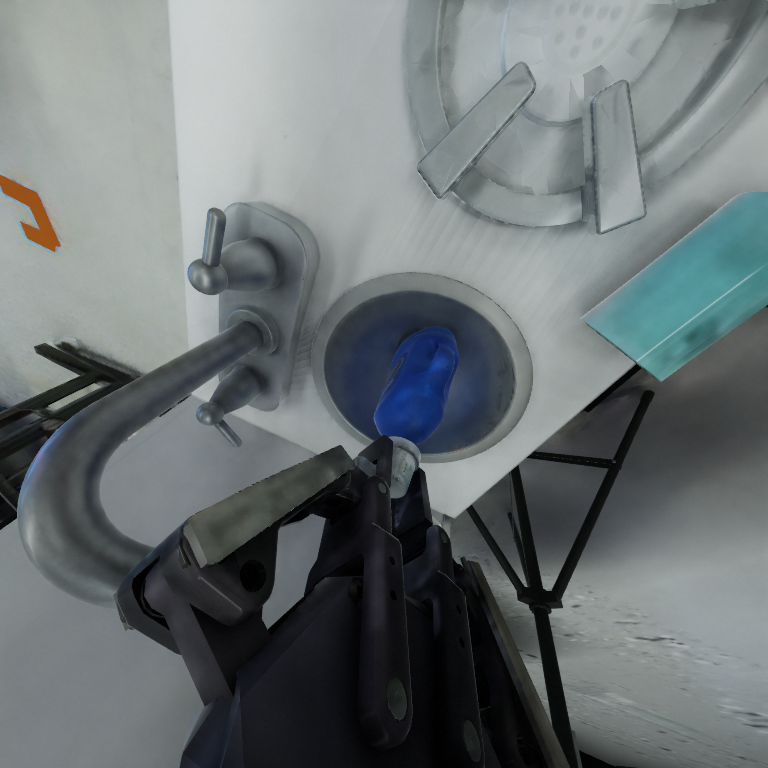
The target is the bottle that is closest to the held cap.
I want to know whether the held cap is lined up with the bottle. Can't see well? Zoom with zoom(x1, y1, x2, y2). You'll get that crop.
zoom(320, 390, 420, 490)
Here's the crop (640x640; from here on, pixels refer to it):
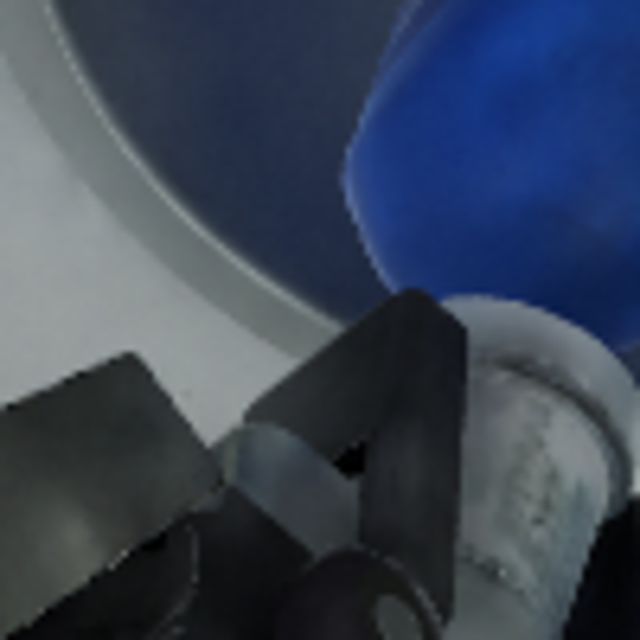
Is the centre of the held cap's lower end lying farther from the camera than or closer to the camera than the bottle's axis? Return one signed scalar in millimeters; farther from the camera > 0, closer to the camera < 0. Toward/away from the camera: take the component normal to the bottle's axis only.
2.9
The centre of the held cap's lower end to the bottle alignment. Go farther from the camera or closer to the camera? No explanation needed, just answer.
closer
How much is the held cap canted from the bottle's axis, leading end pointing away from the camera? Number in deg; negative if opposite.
-2
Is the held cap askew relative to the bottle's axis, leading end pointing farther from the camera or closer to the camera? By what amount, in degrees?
closer, 2°
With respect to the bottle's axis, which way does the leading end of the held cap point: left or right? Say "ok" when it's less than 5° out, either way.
ok
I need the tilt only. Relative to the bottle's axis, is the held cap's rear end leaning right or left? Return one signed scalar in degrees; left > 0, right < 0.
2
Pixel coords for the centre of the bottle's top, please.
[544, 283]
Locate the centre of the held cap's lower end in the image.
[507, 396]
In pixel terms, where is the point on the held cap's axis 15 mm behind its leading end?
[466, 529]
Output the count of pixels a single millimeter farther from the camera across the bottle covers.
7.6
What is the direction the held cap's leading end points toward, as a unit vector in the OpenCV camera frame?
[0.28, -0.55, 0.79]
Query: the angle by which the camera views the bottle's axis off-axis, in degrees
44°
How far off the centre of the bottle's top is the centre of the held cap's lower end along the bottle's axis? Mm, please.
12.4 mm
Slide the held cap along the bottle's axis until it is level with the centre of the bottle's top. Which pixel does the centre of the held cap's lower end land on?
[532, 302]
